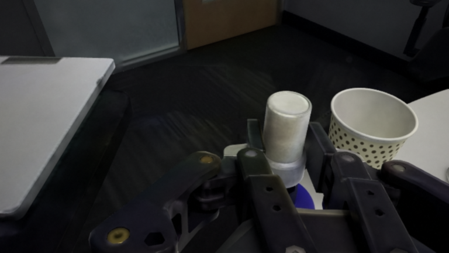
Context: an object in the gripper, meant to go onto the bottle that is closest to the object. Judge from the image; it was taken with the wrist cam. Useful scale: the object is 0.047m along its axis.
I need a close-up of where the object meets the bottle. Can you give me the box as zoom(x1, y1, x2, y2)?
zoom(190, 80, 350, 240)
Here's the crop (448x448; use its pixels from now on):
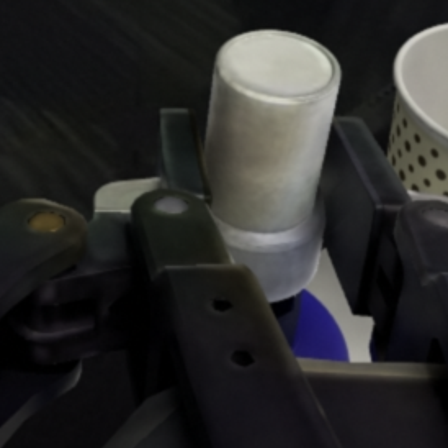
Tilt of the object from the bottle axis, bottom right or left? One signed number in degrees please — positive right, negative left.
-1
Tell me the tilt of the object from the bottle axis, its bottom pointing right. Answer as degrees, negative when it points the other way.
-1
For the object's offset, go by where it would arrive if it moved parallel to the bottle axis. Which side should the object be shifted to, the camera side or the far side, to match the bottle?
The far side, 7.3 mm.
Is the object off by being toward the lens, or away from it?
Toward the lens, 7.3 mm.
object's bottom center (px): (246, 249)
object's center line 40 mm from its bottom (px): (273, 94)
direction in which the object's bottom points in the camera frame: [-0.01, 0.77, 0.64]
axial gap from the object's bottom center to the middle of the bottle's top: 20.0 mm
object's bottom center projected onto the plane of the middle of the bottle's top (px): (237, 311)
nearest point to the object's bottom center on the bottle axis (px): (262, 226)
